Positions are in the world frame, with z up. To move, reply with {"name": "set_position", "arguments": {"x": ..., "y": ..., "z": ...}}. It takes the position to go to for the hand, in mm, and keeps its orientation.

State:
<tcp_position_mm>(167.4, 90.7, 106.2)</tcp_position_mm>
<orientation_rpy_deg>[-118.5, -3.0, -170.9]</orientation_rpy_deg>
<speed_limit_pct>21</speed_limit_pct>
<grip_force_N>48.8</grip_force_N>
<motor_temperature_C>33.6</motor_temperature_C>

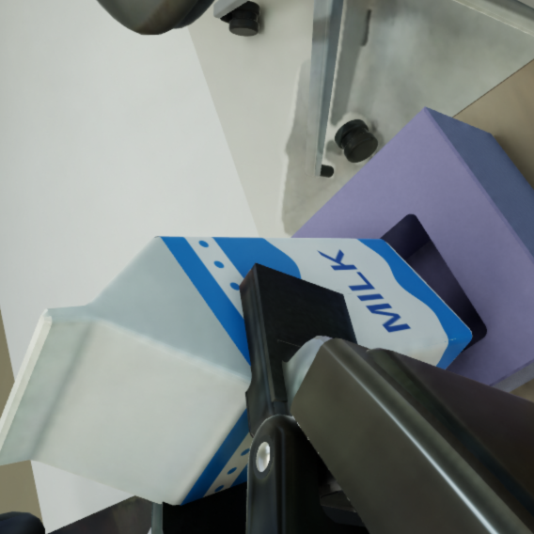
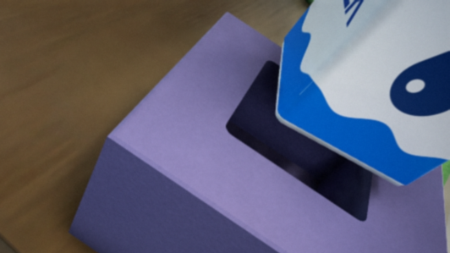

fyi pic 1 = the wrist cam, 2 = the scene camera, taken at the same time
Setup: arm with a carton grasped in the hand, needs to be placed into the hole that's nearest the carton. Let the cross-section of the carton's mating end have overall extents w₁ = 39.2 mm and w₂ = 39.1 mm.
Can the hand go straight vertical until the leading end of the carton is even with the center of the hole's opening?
{"name": "set_position", "arguments": {"x": 167.4, "y": 90.7, "z": 100.7}}
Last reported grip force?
48.8 N
